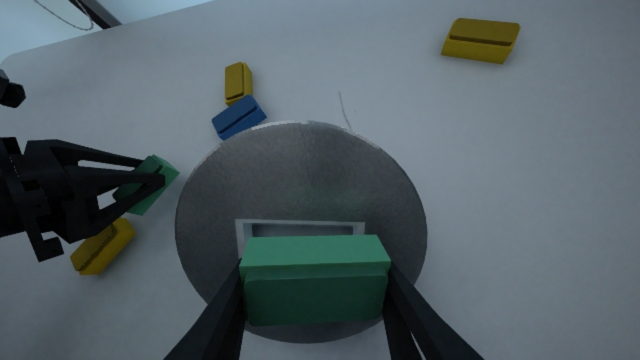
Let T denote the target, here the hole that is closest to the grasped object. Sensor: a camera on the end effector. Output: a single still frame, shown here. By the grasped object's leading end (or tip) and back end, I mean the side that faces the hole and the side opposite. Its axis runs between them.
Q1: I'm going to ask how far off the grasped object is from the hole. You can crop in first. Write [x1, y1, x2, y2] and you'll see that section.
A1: [210, 80, 490, 360]
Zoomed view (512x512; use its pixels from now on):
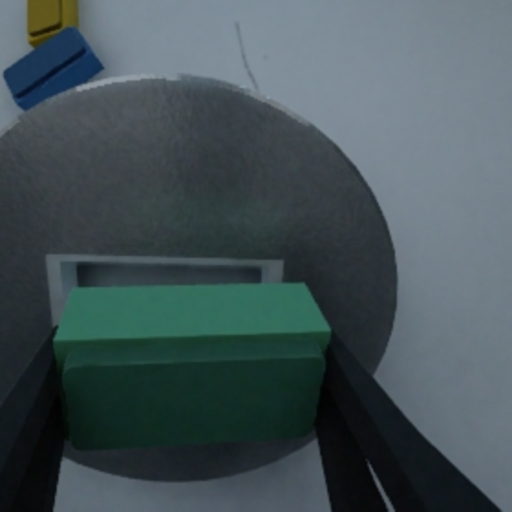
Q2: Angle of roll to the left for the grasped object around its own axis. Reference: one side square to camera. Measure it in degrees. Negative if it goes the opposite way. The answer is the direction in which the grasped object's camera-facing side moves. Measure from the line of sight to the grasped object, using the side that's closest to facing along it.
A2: -6
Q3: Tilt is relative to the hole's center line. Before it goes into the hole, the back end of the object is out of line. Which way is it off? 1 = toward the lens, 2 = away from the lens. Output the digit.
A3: 2
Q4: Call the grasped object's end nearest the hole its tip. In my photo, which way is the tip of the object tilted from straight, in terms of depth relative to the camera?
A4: Toward the camera
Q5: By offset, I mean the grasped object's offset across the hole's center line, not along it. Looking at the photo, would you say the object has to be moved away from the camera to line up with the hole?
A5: Yes
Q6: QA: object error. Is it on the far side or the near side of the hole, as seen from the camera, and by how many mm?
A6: Near side, 7.2 mm
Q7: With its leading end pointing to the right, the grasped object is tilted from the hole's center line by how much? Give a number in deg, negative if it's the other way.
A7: -7
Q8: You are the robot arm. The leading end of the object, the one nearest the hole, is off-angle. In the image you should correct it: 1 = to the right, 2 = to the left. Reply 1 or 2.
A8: 1
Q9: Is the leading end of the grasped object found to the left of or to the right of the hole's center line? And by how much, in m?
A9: 0.0086 m right
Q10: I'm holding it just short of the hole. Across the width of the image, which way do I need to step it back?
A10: To the left.
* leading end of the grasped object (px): [190, 331]
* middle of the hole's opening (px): [164, 311]
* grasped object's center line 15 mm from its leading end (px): [193, 373]
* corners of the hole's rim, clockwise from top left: [59, 260], [269, 266], [262, 359], [68, 353]
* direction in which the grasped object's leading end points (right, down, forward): [-0.09, -0.36, 0.93]
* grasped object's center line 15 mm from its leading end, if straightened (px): [187, 369]
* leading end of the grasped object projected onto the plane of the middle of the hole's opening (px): [192, 296]
